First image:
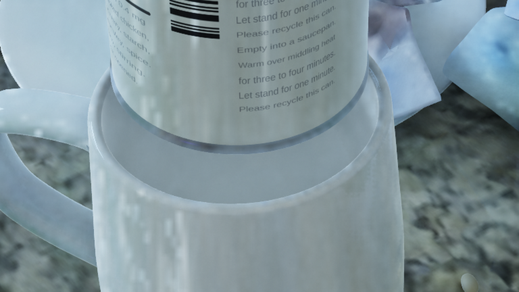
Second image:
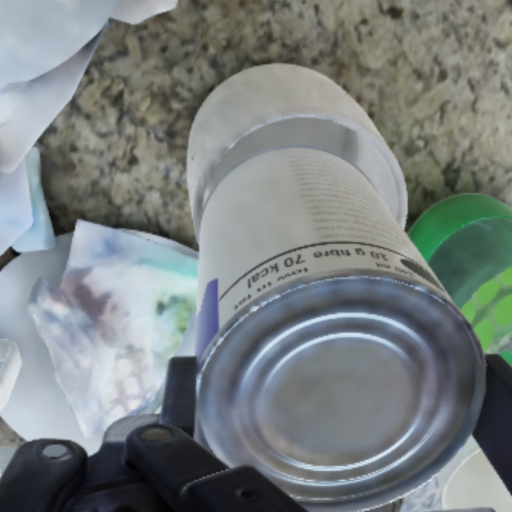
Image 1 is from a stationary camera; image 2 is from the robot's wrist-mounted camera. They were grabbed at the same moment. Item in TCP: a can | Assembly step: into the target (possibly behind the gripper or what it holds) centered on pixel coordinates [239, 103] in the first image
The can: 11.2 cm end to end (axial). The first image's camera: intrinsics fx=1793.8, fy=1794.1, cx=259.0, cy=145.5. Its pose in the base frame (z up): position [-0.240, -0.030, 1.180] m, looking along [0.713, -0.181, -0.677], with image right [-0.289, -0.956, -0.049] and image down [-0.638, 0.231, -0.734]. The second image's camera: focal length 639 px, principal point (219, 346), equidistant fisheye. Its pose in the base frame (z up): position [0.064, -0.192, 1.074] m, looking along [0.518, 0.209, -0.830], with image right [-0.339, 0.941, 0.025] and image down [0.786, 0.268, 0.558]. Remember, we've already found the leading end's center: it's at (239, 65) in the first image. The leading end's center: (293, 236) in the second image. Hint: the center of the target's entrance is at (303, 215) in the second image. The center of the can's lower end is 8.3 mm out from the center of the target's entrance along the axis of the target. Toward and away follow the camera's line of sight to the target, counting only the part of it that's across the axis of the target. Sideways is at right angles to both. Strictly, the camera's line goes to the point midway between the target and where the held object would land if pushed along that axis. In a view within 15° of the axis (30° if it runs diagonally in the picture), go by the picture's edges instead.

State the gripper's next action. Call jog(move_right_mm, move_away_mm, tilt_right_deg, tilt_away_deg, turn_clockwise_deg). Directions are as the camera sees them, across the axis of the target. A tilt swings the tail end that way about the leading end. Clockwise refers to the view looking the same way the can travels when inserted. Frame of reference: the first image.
jog(-0.9, -7.2, -2, 1, 0)
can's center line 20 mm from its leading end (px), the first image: (237, 12)
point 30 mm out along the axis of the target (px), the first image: (233, 23)
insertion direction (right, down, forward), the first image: [0.05, 0.73, 0.68]
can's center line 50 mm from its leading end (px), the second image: (310, 294)
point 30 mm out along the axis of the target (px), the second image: (314, 246)
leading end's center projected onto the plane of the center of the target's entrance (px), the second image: (290, 227)
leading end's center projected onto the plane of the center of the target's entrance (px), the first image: (241, 87)
